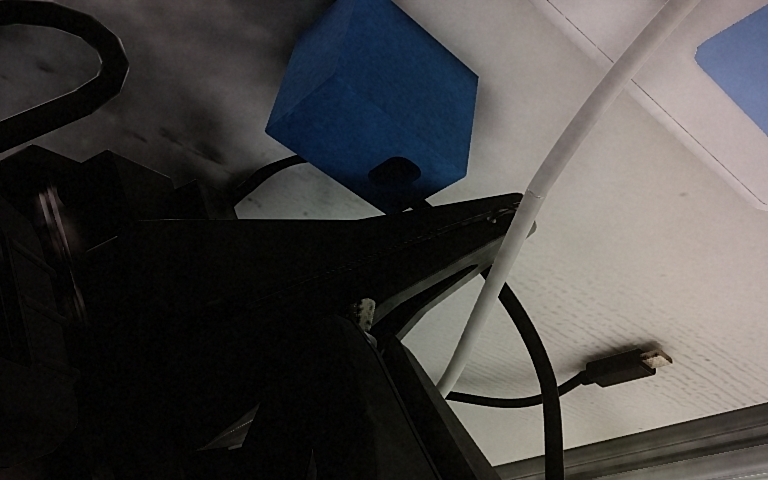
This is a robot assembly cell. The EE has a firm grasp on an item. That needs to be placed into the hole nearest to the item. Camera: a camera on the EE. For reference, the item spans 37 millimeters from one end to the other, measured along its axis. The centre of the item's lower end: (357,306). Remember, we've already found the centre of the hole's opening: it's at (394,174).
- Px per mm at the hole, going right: 5.0
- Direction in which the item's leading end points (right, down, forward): [0.17, -0.80, 0.57]
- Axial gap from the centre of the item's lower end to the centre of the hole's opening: 32.4 mm
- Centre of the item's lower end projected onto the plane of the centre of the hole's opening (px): (387,166)
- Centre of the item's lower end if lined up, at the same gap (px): (366,313)

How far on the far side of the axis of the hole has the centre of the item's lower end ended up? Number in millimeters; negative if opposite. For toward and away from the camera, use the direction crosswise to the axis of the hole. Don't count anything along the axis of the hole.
-2.1
